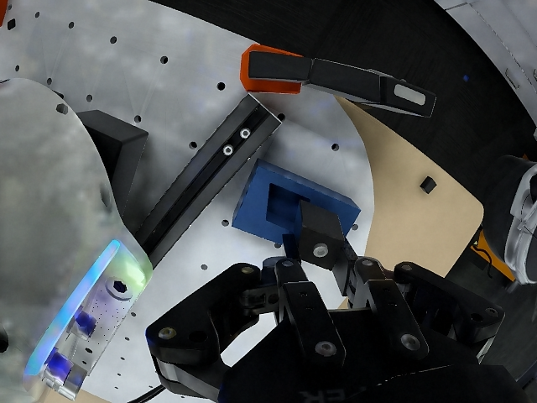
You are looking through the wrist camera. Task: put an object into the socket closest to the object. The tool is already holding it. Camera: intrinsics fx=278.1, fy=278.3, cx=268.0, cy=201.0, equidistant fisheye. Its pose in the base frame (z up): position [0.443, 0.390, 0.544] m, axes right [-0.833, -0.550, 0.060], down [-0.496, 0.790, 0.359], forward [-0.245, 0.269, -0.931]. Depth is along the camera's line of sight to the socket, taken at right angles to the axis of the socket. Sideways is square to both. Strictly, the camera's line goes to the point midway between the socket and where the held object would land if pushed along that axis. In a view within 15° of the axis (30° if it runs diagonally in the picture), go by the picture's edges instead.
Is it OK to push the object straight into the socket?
No. Tilt the object's rear end 9.7° right and 9.9° closer to the camera, pivoting on its leading end. Shift the object 12.8 mm left and 12.5 mm closer to the camera. Then guide it straight in.

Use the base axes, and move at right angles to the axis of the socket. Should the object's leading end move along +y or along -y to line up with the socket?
+y

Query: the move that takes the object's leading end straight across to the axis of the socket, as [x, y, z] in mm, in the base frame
[17.5, 3.6, 0.0]

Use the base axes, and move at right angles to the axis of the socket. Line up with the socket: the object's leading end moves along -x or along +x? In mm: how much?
17.5 mm +x

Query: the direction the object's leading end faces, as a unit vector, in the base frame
[0.05, -0.23, -0.97]
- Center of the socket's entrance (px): [286, 210]
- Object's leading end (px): [314, 222]
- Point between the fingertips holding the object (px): [312, 249]
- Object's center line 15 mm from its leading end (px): [316, 238]
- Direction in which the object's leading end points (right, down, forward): [0.03, -0.56, 0.83]
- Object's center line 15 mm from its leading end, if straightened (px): [319, 233]
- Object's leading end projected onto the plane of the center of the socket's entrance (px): [312, 219]
